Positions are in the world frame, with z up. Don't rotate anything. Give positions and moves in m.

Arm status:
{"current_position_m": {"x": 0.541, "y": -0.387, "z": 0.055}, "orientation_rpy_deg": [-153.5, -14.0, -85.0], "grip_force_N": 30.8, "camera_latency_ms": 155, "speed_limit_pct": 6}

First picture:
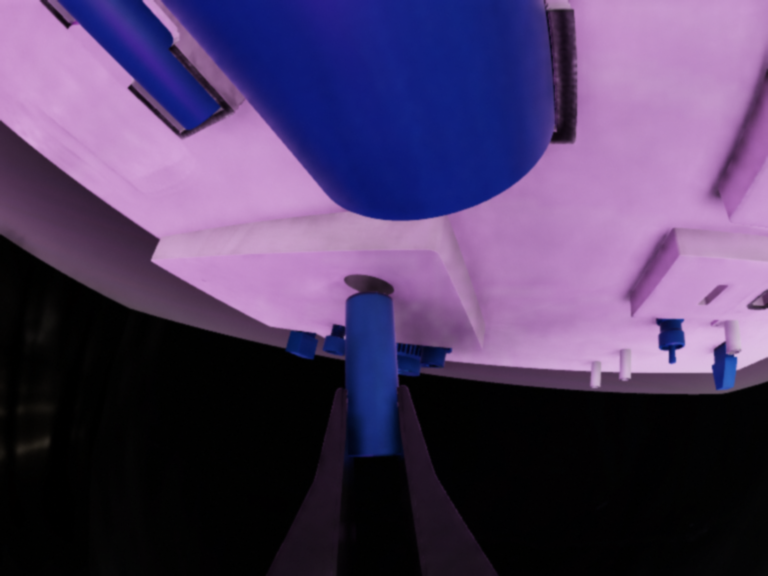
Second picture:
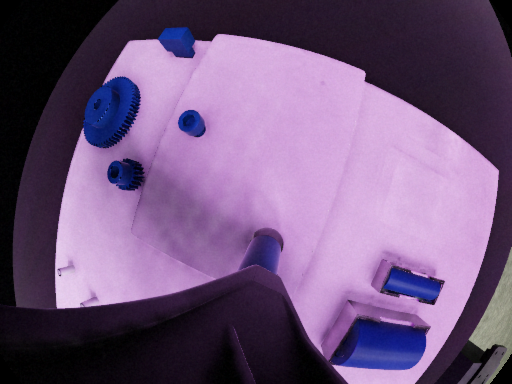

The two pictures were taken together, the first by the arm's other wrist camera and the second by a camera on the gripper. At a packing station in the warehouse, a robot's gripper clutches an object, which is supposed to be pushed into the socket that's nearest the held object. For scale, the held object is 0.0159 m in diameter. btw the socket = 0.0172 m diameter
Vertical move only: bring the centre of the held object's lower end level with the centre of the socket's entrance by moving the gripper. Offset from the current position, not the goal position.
{"x": 0.000, "y": 0.000, "z": -0.006}
